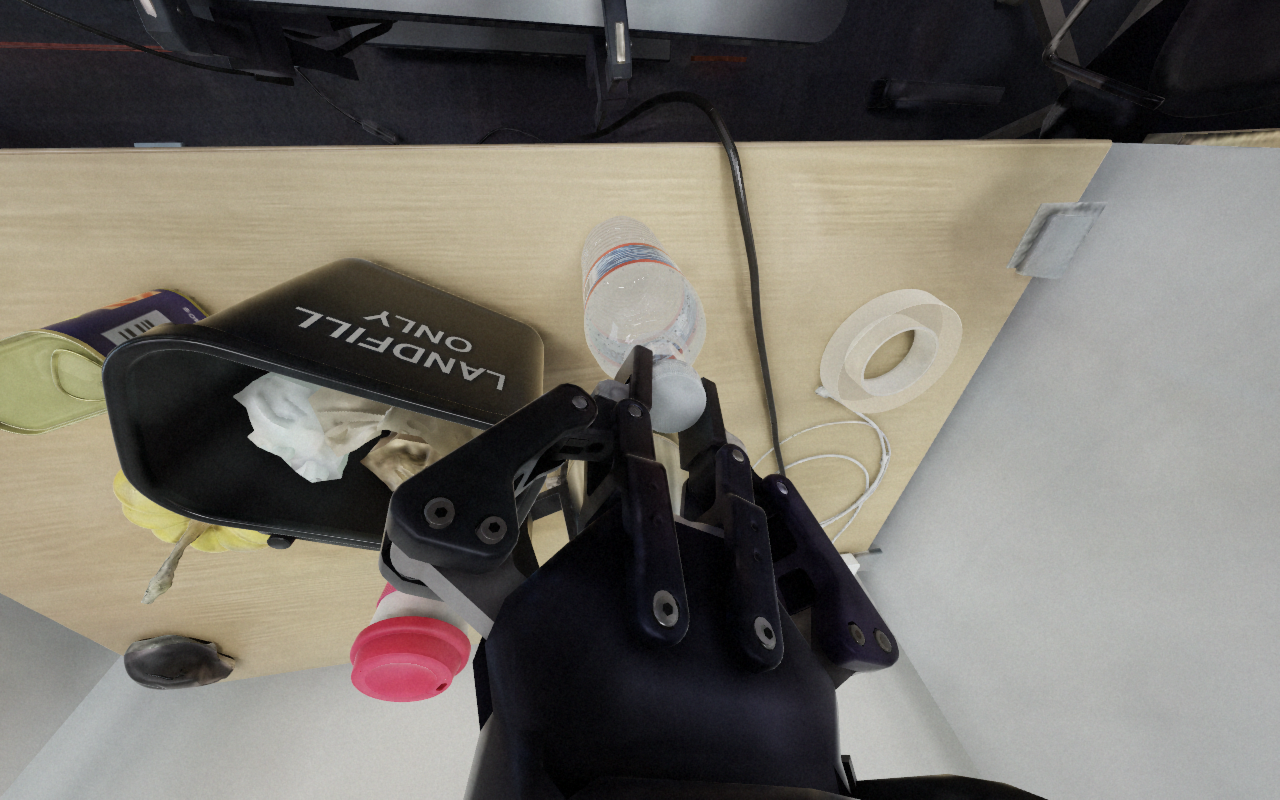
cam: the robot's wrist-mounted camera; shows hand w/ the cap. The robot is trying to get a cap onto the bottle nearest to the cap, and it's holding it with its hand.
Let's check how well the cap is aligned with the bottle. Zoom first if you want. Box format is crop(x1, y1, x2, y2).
crop(630, 330, 750, 450)
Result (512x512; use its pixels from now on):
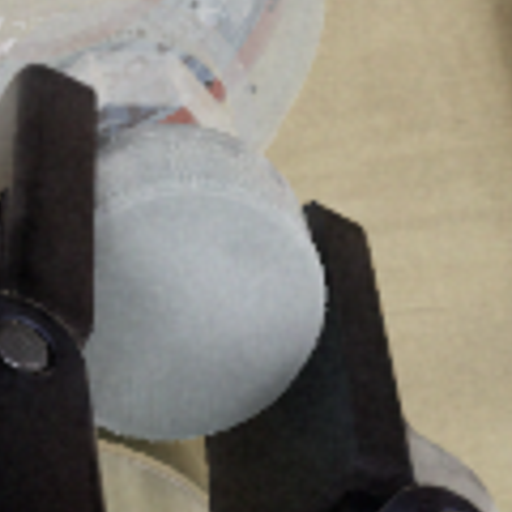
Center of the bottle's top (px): (133, 187)
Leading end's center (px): (159, 259)
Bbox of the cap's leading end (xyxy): [13, 122, 305, 384]
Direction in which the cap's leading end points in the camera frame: [-0.09, -0.47, 0.88]
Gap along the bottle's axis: 10.9 mm
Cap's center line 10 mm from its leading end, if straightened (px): (180, 319)

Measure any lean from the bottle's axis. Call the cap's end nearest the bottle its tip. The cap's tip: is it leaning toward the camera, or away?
away

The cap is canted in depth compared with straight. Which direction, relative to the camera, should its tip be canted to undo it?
Toward the camera

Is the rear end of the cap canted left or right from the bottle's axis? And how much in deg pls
0°

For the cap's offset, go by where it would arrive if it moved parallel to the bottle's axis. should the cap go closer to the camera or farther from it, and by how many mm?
closer to the camera, 1.7 mm

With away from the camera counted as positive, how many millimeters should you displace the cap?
-1.7 mm
